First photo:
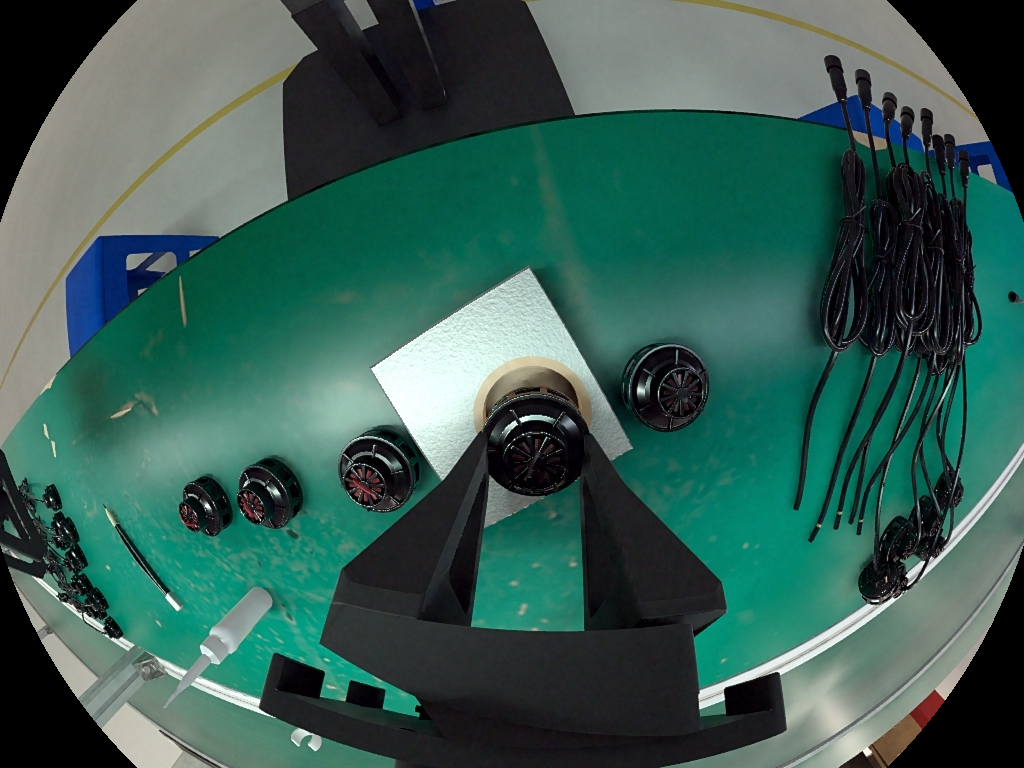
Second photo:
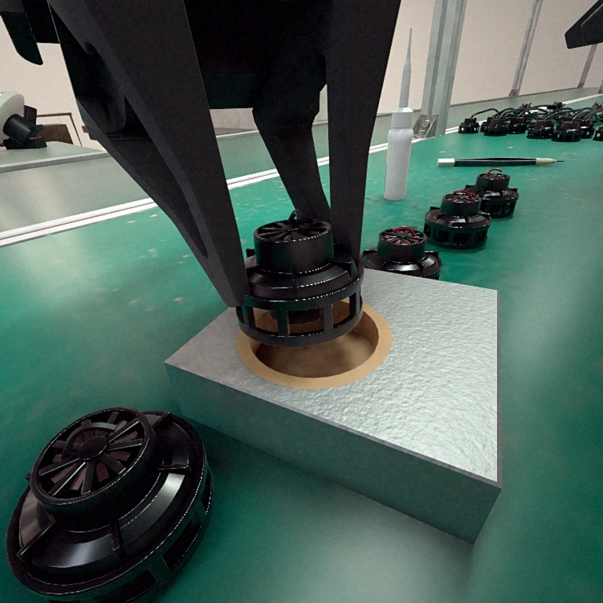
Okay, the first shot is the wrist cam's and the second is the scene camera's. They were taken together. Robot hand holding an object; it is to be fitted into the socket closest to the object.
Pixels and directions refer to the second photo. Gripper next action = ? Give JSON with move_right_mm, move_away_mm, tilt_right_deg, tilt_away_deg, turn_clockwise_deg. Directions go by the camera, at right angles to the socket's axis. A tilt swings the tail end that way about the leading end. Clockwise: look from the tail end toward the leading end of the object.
{"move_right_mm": 3.9, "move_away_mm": -4.8, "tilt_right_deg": 2, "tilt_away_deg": -4, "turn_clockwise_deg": 0}
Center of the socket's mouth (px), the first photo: [532, 415]
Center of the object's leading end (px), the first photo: [534, 434]
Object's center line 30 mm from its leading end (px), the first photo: [536, 468]
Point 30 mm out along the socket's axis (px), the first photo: [534, 437]
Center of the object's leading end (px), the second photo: [299, 310]
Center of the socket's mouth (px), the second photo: [313, 331]
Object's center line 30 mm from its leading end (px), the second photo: [290, 213]
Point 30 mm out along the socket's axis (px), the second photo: [310, 238]
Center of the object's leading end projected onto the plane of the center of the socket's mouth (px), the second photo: [300, 322]
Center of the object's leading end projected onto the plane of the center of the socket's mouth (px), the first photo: [534, 430]
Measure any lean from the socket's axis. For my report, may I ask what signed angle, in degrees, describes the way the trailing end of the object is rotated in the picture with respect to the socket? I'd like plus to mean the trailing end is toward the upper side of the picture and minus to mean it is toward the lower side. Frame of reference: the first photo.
-4.3°
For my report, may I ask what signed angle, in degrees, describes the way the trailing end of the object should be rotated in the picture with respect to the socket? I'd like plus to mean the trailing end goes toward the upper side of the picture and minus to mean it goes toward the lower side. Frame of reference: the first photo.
+4.3°
